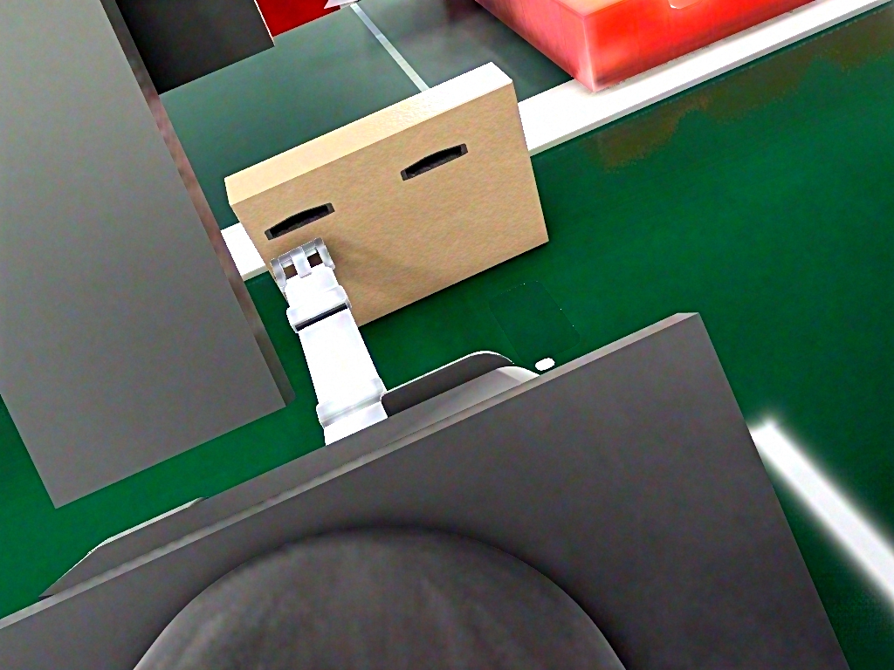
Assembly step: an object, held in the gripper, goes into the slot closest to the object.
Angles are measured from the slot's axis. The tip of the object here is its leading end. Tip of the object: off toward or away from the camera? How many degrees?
Toward, 3.7°
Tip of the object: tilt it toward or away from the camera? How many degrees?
Away, 3.7°
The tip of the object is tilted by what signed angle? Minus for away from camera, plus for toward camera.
+3.7°
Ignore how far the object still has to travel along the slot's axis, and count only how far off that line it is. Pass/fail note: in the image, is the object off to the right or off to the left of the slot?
Off to the left
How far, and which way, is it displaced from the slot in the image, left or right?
4.2 mm left
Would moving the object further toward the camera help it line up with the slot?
Yes
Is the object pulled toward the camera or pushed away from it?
pushed
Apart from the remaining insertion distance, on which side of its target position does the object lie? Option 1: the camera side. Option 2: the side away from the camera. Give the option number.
2
